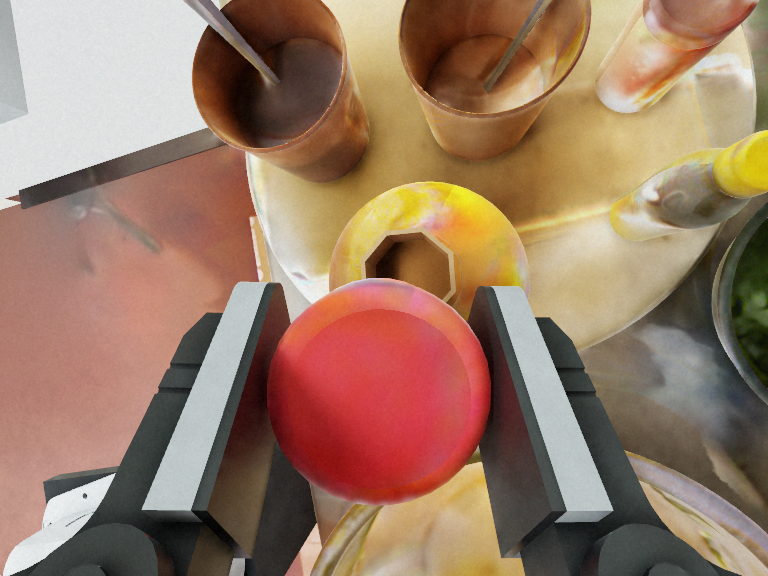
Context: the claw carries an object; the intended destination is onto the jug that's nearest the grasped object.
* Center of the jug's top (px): [407, 275]
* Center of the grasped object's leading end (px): [378, 362]
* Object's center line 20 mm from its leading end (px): [380, 395]
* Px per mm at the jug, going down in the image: 3.3
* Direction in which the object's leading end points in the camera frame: [-0.03, -0.06, 1.00]
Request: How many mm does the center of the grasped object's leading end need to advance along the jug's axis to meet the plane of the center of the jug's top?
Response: Can't tell exactly from nearly end-on: roughly 31 to 43 mm. A side view would help.
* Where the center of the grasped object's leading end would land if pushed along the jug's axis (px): [402, 341]
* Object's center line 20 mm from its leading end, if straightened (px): [352, 386]
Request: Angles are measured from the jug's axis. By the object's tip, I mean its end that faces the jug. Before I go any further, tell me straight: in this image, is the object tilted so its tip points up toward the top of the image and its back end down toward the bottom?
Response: Yes
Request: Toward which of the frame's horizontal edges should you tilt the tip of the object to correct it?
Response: Toward the bottom edge
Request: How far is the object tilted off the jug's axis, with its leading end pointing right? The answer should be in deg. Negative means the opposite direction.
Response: -12
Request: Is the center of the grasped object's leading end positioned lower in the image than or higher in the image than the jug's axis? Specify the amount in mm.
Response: Lower, 19.8 mm
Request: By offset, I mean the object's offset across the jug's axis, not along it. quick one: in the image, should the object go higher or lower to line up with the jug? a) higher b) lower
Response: a
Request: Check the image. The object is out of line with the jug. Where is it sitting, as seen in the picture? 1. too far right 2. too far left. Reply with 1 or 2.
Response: 2
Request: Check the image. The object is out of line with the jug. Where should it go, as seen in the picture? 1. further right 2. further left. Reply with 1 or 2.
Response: 1
